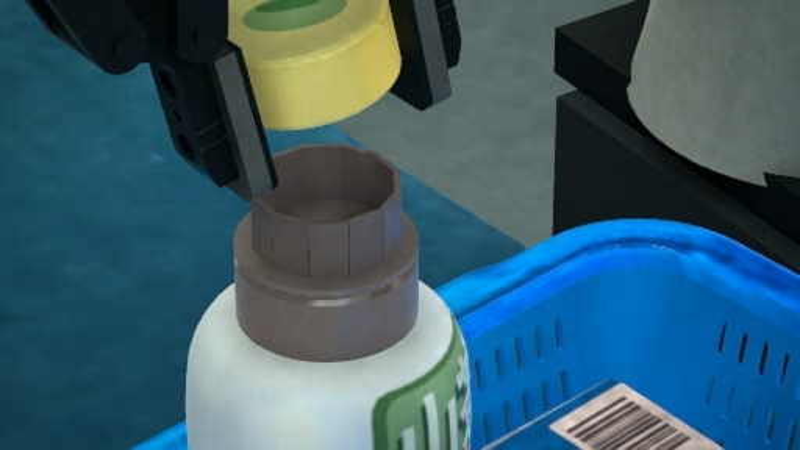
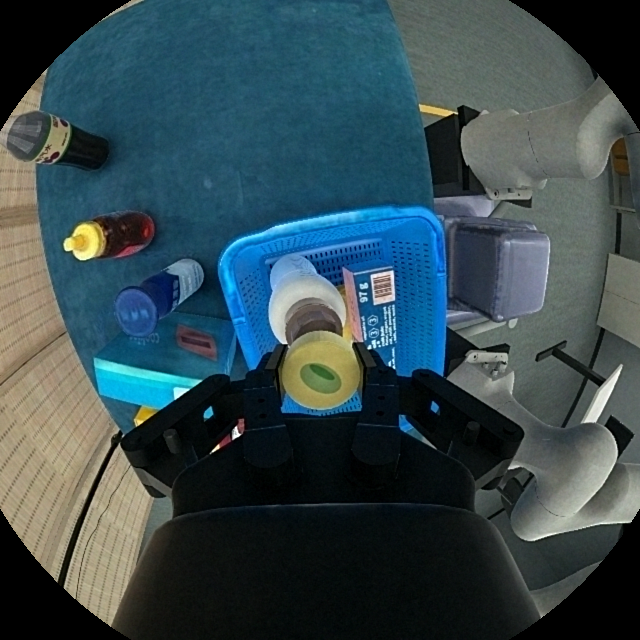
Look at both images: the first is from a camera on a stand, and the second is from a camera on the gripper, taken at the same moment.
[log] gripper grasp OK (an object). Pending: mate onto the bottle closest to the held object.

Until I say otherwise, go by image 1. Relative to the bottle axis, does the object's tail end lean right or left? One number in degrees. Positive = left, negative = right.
11
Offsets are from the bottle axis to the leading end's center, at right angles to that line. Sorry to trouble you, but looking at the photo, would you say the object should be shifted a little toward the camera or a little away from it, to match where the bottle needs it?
away
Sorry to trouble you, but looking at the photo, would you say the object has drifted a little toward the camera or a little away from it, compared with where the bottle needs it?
toward
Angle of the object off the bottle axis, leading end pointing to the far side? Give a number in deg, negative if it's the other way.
1
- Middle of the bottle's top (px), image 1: (325, 182)
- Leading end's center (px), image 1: (311, 81)
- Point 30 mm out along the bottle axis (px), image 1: (324, 66)
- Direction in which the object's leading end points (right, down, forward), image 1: [0.19, 0.81, 0.55]
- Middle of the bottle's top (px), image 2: (318, 341)
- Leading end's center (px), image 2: (320, 363)
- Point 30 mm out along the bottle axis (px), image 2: (327, 364)
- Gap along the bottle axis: 27.3 mm
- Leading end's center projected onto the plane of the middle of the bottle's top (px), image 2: (313, 342)
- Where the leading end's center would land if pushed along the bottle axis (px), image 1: (313, 187)
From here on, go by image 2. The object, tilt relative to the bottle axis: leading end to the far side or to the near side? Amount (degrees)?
Far side, 8°
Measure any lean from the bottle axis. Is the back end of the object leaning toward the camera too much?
Yes
